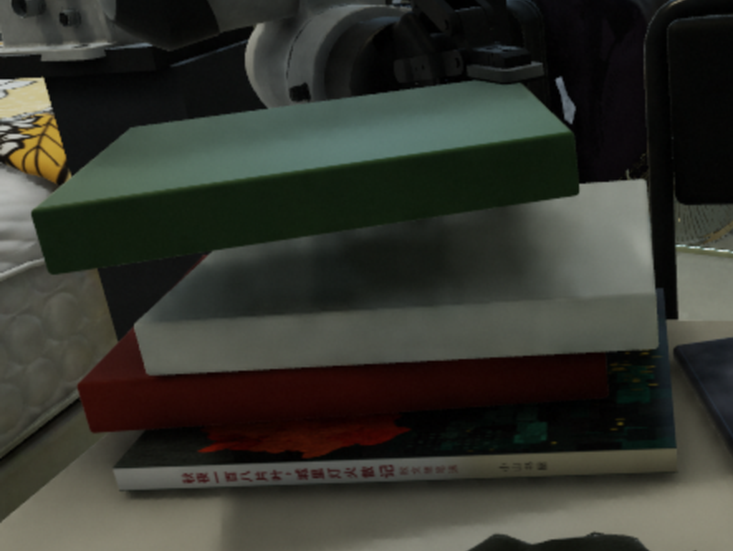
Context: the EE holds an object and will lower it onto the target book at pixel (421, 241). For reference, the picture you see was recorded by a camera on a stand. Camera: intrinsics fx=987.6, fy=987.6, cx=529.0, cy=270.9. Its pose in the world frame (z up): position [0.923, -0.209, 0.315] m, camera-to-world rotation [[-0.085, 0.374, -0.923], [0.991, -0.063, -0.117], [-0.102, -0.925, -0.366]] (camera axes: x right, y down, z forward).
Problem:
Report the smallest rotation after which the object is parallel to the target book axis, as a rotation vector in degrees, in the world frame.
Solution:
[-1, 2, 0]
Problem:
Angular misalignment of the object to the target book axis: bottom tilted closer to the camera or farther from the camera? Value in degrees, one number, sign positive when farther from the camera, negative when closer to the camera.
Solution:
-2
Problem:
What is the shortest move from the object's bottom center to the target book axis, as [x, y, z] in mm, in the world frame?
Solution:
[-24.0, 28.4, 0.0]
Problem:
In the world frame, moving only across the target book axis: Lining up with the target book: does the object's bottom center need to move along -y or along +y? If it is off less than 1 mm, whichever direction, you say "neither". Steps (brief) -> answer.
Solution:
Move right ≈ 33.9 mm, along [-0.27, 0.96, 0.00]
Move farther from the camera ≈ 15.2 mm, along [-0.96, -0.27, 0.00]
y: 33.9 × 0.96 + 15.2 × -0.27 = 28.4 mm
Answer: +y
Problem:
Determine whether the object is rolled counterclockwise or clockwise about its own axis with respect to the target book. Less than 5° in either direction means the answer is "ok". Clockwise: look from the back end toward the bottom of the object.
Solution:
Counterclockwise
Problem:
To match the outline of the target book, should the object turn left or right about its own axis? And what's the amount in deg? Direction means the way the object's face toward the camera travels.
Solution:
Left, 14°
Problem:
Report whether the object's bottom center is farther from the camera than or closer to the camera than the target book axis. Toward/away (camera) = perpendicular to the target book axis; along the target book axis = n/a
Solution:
Closer
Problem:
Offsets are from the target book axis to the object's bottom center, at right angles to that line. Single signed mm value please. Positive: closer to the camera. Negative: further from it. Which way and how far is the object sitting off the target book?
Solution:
15.2
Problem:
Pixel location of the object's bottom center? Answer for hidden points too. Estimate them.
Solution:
[329, 184]
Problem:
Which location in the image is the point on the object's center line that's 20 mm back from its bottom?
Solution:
[320, 136]
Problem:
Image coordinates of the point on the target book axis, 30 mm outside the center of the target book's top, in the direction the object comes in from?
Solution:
[411, 176]
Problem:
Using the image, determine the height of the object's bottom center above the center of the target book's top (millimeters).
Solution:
35.7 mm
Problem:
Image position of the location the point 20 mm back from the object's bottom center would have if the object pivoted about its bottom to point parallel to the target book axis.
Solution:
[320, 136]
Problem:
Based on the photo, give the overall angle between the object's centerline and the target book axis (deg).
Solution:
2°
